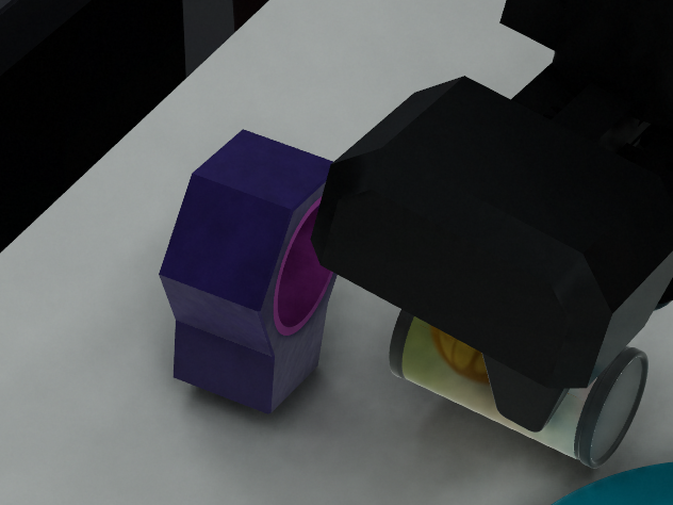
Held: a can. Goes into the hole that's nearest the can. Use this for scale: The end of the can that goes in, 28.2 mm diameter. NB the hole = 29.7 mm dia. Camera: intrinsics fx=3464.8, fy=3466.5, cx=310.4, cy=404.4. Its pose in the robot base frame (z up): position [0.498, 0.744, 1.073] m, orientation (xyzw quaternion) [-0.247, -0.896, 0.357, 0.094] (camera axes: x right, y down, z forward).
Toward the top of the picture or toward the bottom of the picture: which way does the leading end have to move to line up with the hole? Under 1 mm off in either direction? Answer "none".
up
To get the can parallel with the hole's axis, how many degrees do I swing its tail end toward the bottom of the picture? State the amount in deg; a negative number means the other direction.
-3
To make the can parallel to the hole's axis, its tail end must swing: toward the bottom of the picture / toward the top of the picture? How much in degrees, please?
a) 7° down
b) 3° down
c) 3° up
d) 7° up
c
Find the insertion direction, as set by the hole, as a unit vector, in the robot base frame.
[0.52, -0.86, 0.00]
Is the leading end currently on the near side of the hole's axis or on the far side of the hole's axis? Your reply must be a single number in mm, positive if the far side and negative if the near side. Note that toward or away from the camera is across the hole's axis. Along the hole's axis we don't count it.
16.8
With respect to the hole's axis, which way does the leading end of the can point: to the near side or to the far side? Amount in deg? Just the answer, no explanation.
far side, 1°
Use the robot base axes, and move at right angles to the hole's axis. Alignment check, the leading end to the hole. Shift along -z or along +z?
+z
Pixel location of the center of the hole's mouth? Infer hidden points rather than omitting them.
(309, 264)
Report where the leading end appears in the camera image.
(419, 317)
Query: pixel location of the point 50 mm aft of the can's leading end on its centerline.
(616, 405)
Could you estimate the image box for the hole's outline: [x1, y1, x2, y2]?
[277, 201, 340, 327]
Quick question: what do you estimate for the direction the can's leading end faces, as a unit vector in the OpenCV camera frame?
[-0.85, -0.39, 0.35]
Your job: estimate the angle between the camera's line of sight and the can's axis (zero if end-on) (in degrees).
71°
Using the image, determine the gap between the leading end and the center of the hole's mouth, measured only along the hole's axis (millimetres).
22.9 mm
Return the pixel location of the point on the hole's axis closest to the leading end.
(401, 298)
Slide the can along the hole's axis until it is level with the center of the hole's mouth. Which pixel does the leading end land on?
(329, 284)
